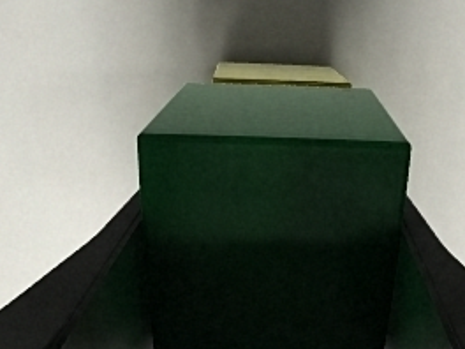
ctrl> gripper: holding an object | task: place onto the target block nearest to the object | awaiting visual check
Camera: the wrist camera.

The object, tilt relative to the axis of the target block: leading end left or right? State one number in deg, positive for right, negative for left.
5

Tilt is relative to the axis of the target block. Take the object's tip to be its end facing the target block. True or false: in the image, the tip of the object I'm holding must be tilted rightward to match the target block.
False

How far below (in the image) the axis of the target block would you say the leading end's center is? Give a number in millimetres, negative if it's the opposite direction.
-6

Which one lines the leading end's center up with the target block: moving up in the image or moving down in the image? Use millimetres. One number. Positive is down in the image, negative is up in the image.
6
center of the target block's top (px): [279, 148]
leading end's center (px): [275, 173]
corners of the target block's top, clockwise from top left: [211, 77], [353, 83], [342, 214], [209, 211]
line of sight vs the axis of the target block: 16°
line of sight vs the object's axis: 20°
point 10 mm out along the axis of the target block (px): [281, 156]
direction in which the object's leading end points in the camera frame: [0.01, -0.34, 0.94]
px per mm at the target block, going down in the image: 2.7
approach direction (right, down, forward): [-0.07, -0.30, 0.95]
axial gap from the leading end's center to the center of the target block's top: 49 mm
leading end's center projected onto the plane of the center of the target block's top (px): [267, 132]
